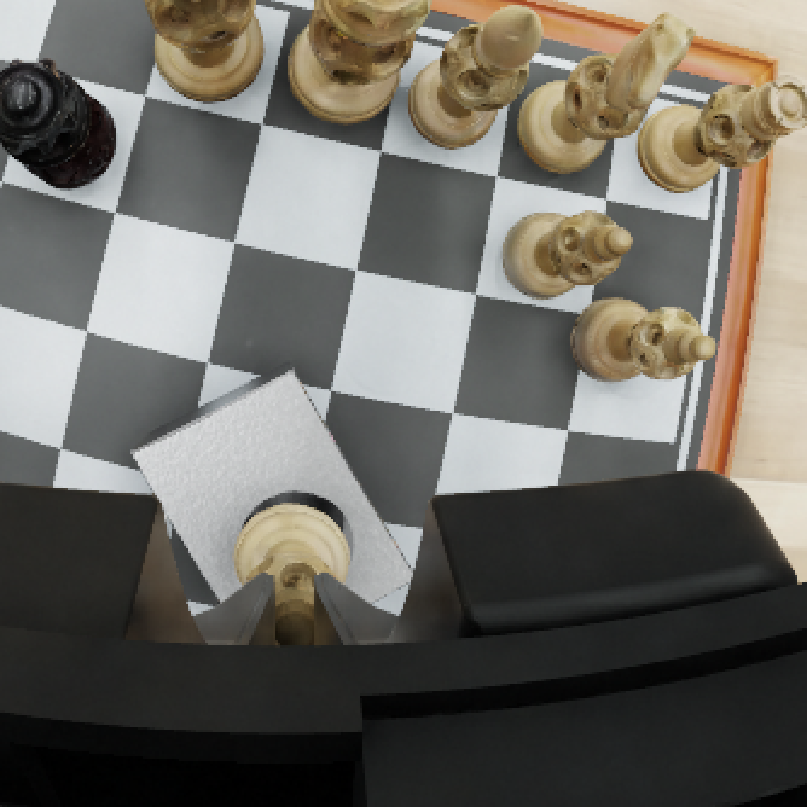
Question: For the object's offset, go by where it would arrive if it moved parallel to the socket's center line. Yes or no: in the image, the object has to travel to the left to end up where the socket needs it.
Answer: No
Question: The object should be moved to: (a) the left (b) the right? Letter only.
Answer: b
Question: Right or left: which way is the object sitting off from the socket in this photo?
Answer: left
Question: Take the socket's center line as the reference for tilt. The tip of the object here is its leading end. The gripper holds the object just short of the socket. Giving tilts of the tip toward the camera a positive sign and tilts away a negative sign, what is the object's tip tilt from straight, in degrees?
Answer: -3.8°
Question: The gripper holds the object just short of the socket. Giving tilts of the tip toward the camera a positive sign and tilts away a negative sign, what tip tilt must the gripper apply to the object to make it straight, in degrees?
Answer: +3.8°
